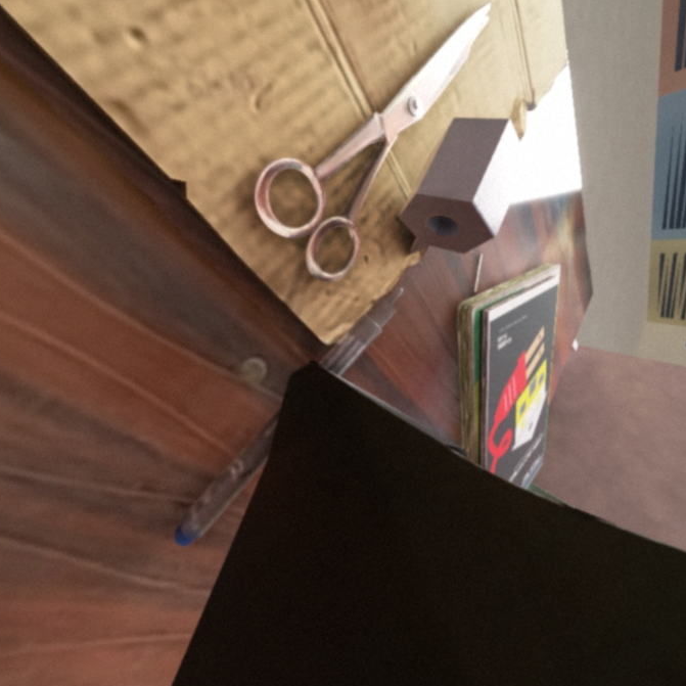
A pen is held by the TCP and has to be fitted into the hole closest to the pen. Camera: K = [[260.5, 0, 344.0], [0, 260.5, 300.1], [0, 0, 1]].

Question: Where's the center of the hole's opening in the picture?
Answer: (442, 226)

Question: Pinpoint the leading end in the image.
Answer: (401, 288)

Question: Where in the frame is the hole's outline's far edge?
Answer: (438, 235)

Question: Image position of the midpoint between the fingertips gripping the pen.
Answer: (331, 371)

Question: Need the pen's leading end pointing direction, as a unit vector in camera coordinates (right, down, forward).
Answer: [0.67, -0.74, 0.07]

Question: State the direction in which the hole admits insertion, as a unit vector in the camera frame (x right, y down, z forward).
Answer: [0.45, -0.87, 0.19]

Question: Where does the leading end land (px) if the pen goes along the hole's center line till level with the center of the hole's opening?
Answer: (433, 222)

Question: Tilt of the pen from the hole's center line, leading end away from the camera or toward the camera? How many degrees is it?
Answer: toward, 4°

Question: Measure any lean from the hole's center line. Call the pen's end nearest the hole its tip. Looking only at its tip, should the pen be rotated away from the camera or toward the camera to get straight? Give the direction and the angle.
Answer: Away from the camera, 4°

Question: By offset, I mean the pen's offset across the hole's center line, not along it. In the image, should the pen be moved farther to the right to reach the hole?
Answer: Yes

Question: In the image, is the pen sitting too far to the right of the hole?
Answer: No

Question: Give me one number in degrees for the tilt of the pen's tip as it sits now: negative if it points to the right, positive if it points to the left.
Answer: -16°

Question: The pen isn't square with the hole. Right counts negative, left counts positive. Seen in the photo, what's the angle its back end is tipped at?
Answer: 16°
